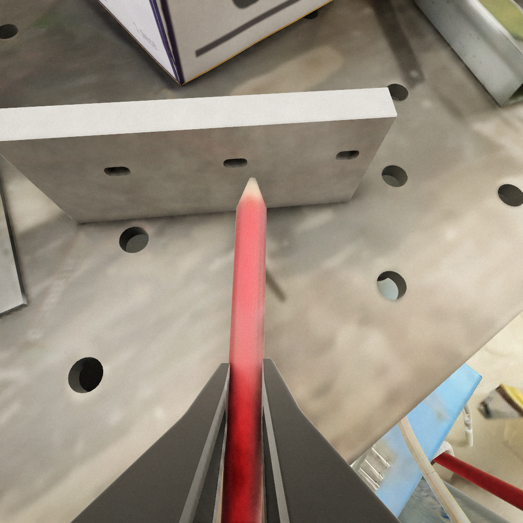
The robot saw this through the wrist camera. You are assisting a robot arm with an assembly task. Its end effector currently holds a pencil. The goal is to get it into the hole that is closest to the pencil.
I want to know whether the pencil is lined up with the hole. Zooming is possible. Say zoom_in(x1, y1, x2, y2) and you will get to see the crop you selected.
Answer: zoom_in(200, 120, 340, 260)
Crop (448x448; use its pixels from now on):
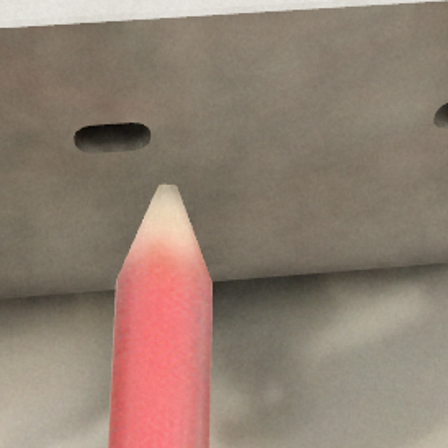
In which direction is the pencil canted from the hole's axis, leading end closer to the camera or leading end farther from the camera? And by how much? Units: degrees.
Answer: closer, 2°
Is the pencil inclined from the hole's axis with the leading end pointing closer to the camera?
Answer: yes
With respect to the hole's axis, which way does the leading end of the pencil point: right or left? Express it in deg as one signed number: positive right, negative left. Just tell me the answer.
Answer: 8
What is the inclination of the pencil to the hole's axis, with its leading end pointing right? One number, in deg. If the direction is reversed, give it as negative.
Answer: 8
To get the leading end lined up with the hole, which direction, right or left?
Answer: left
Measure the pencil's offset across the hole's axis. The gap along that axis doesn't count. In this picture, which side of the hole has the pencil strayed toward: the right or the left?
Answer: It has strayed toward the right.
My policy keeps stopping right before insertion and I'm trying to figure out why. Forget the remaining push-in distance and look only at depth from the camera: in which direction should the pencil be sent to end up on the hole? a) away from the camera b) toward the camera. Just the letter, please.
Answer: b
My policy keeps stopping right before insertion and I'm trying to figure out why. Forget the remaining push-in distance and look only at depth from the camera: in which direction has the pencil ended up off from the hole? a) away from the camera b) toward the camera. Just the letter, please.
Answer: a
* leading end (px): (167, 187)
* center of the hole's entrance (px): (112, 138)
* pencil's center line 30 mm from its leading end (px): (161, 389)
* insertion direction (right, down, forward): [-0.11, -0.93, 0.35]
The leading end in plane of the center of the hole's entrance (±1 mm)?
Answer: no
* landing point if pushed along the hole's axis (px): (161, 137)
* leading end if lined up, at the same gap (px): (117, 188)
